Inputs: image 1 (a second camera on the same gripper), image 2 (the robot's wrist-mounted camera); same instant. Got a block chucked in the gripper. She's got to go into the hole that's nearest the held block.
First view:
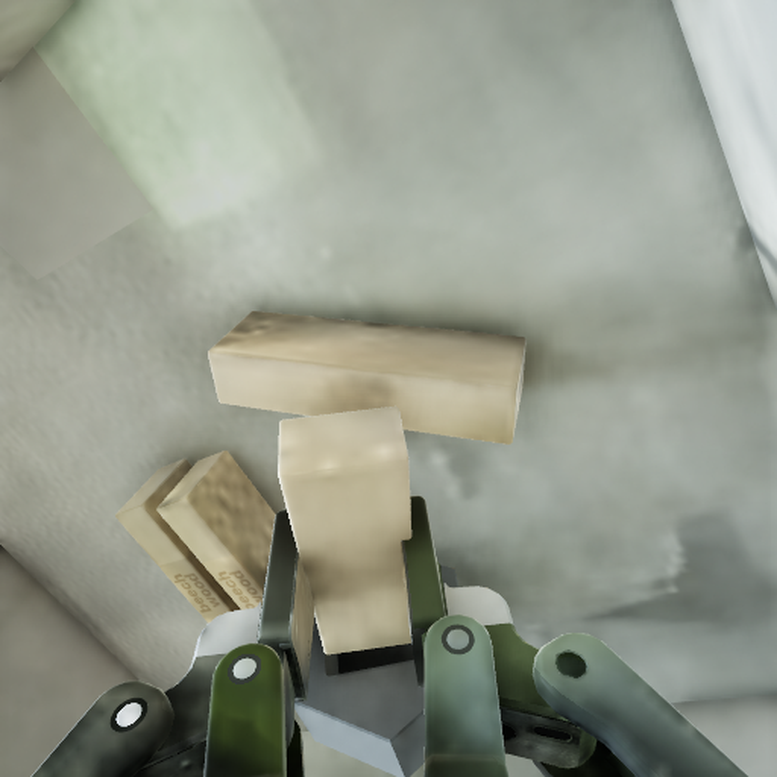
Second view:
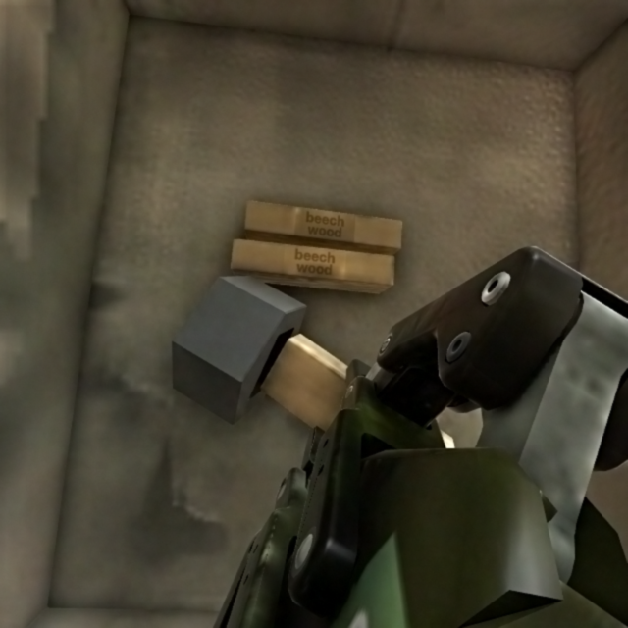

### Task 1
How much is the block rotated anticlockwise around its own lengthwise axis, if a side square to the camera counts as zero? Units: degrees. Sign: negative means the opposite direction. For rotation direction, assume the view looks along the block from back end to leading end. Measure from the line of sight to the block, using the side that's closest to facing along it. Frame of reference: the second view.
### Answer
21
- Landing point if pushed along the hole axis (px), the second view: [275, 357]

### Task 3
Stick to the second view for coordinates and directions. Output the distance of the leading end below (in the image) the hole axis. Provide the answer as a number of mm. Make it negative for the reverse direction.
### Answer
-2.4

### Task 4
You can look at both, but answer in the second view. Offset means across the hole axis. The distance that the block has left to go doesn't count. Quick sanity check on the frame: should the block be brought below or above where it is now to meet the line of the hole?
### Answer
Below
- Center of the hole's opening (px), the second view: [272, 362]
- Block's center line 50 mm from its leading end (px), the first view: [347, 516]
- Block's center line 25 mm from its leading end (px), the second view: [330, 394]

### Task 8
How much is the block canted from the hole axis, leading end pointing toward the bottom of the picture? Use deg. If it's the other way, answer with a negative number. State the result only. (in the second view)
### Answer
-4

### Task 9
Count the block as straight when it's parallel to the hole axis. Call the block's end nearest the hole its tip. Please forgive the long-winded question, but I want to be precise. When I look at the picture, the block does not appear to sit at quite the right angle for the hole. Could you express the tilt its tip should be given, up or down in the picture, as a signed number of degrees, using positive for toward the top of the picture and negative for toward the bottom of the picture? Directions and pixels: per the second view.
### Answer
-4°
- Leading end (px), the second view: [279, 360]

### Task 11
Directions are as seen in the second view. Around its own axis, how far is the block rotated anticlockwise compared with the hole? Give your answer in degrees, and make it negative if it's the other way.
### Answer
-1
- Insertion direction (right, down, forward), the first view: [0.15, 0.74, 0.66]
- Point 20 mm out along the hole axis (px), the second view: [314, 386]
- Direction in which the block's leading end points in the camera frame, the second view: [-0.83, -0.53, 0.18]
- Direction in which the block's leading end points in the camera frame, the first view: [0.07, 0.74, 0.67]
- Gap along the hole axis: 2.2 mm
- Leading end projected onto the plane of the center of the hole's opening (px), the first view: [369, 627]

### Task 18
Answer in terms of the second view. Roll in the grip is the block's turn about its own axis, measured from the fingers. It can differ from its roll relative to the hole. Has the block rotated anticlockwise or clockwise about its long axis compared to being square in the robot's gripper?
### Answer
Anticlockwise
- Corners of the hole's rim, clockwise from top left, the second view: [278, 334], [295, 326], [266, 386], [247, 401]
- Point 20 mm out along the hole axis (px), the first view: [364, 592]
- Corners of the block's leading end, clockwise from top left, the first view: [322, 604], [408, 592], [416, 643], [324, 656]
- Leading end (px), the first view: [368, 623]
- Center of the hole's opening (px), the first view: [377, 629]

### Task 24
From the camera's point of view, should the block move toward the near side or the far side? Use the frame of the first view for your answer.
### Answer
Toward the near side.

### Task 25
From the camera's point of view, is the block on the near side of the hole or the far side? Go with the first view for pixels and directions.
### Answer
The far side.

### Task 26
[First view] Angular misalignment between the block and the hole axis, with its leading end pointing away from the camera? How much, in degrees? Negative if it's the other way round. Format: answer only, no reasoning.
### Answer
2
